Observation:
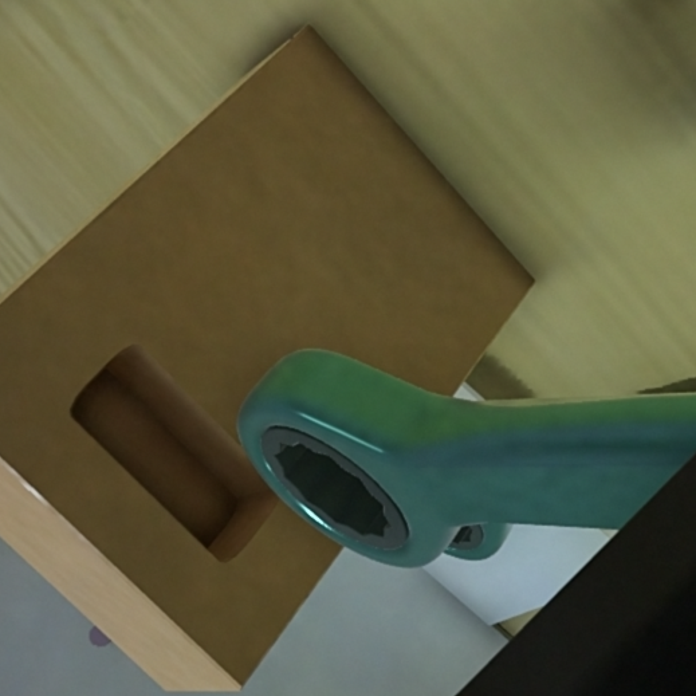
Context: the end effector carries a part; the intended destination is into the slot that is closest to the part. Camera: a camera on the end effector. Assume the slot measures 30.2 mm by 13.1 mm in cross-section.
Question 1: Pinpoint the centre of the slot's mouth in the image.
x=179, y=452

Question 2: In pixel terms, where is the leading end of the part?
x=289, y=459

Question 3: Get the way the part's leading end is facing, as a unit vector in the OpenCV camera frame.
[-0.65, 0.15, 0.74]

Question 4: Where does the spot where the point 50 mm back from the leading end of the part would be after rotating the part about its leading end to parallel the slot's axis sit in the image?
x=578, y=376

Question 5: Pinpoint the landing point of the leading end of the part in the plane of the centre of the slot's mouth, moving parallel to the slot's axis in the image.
x=167, y=494

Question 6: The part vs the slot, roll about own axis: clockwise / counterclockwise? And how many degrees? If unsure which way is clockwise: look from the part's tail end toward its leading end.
Counterclockwise, 1°

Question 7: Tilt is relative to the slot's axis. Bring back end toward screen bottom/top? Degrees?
Toward screen top, 9°

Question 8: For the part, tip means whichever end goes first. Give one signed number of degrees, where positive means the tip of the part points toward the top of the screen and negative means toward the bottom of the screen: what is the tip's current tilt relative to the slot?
9

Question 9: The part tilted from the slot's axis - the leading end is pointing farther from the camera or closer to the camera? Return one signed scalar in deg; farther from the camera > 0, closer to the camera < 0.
-2

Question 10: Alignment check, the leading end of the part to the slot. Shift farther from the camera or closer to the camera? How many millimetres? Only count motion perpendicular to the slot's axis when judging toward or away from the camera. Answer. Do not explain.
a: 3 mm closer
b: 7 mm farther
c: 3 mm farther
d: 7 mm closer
c

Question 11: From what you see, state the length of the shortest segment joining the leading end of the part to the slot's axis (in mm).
6 mm
